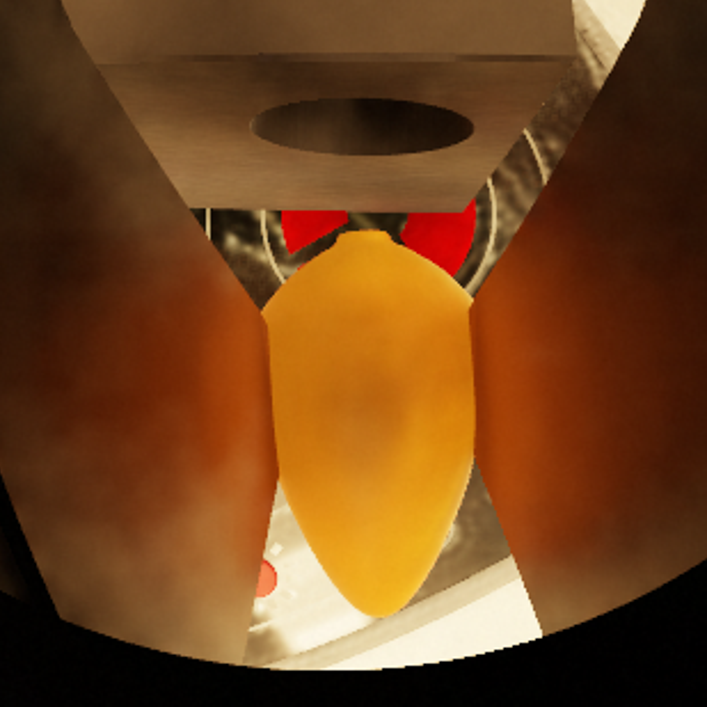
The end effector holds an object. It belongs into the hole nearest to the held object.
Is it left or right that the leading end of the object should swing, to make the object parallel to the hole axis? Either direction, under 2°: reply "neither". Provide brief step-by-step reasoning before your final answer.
Leading end at (362, 231)
50 mm back along its center line: (381, 572)
If it were straight, that would be at (348, 572)
The difference has a component of 32.6 px right
At about 7.04 px/mm, that's 32.6 / 7.04 = 4.6 mm
Its tail end leans asin(4.6 / 50) = 5° that way, so its leading end points left
Answer: right
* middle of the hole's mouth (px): (361, 131)
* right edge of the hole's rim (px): (473, 133)
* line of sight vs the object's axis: 83°
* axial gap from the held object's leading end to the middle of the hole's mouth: 14.2 mm
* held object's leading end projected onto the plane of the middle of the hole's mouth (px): (364, 134)
